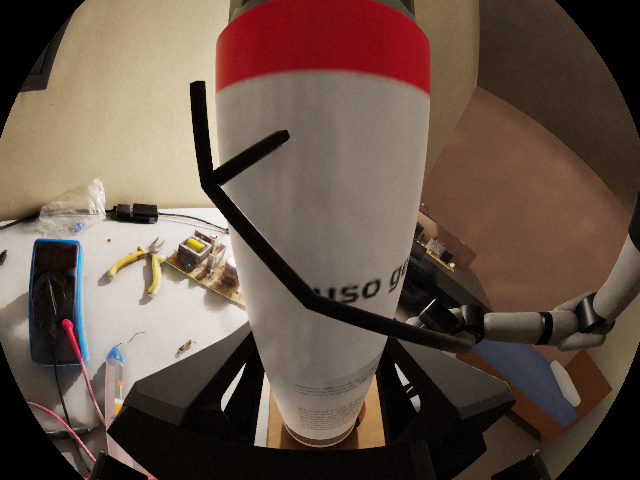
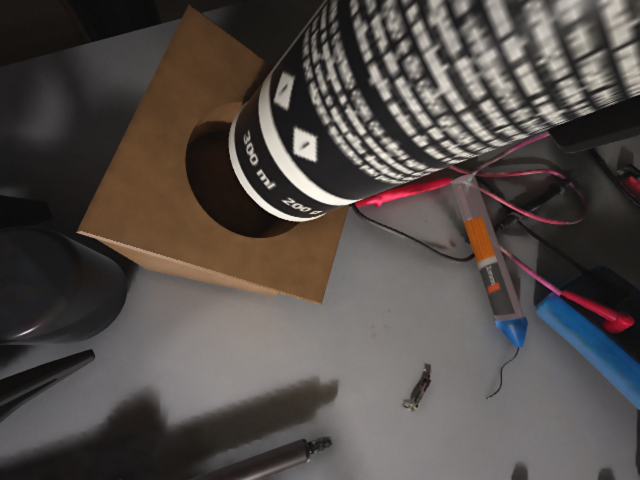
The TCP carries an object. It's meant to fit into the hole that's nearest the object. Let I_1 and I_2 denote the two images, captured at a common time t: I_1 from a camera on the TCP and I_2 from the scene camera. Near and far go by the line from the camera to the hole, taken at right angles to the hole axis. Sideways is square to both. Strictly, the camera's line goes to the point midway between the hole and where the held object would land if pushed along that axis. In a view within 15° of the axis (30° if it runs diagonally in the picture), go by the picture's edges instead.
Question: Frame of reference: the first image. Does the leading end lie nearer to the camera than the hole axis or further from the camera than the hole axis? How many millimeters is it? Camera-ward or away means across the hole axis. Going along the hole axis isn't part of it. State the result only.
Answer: 11.0 mm nearer
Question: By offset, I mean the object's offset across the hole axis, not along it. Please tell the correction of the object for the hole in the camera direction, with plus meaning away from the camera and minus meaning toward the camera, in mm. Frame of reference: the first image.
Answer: +11.0 mm
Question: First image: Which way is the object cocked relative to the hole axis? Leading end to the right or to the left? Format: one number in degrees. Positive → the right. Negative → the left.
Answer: 0.3
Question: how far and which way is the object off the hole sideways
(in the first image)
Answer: 7.8 mm left
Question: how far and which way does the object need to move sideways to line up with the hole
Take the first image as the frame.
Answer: 7.8 mm right
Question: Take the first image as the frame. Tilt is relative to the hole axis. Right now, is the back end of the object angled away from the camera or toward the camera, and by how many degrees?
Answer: Toward the camera, 9.0 degrees
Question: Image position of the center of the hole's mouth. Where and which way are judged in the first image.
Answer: (330, 406)
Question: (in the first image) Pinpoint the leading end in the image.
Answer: (319, 415)
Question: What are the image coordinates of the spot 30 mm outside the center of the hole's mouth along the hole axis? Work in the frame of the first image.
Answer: (333, 386)
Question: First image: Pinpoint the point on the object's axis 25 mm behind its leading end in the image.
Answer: (319, 403)
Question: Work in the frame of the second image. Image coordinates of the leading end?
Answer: (290, 159)
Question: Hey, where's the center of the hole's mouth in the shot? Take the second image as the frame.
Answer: (259, 170)
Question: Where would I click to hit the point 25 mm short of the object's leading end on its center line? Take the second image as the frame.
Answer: (327, 132)
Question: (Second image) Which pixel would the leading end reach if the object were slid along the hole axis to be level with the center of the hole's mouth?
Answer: (286, 162)
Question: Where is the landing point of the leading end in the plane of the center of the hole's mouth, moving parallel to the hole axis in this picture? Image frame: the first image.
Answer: (319, 417)
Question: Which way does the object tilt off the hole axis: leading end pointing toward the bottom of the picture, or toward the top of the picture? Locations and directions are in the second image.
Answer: down
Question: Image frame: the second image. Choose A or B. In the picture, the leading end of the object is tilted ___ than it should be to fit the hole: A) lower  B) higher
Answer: A
